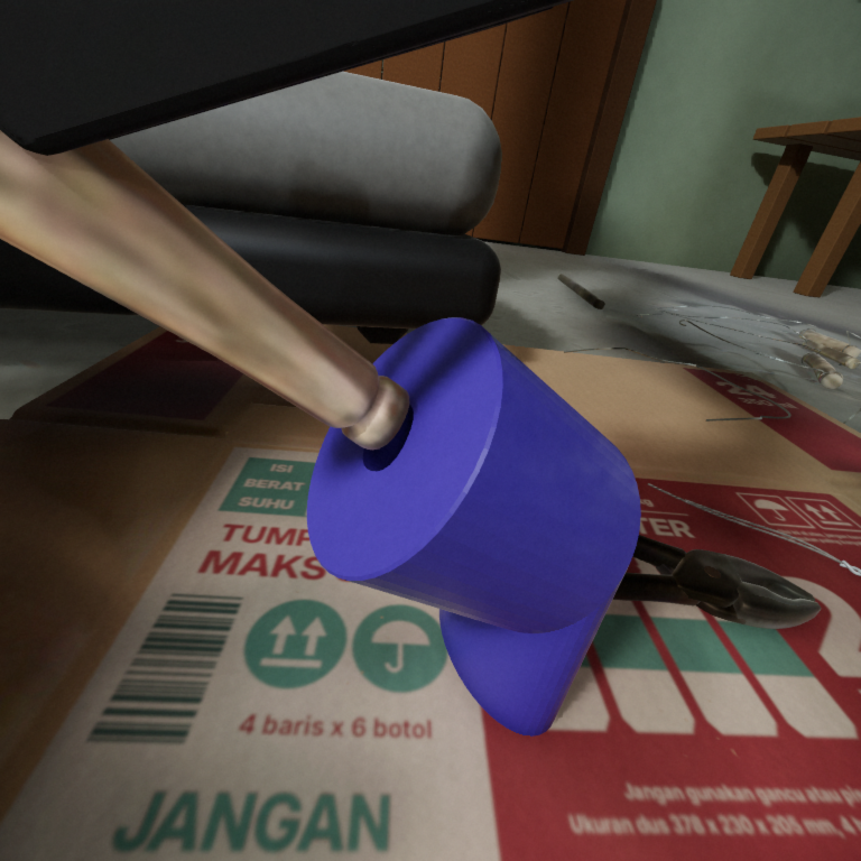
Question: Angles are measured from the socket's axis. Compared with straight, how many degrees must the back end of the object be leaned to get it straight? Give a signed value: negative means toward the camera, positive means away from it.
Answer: +8°

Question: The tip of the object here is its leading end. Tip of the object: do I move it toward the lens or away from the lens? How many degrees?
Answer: Toward the lens, 8°

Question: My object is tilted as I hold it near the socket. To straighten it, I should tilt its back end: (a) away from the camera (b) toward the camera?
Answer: a

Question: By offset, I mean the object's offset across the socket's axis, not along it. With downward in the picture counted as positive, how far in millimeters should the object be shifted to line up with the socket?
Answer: +2.8 mm

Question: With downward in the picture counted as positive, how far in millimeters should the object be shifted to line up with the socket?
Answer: +2.8 mm

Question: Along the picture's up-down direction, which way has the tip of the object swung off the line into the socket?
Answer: Downward

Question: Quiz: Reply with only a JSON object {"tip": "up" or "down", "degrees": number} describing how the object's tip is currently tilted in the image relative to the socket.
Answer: {"tip": "down", "degrees": 3}
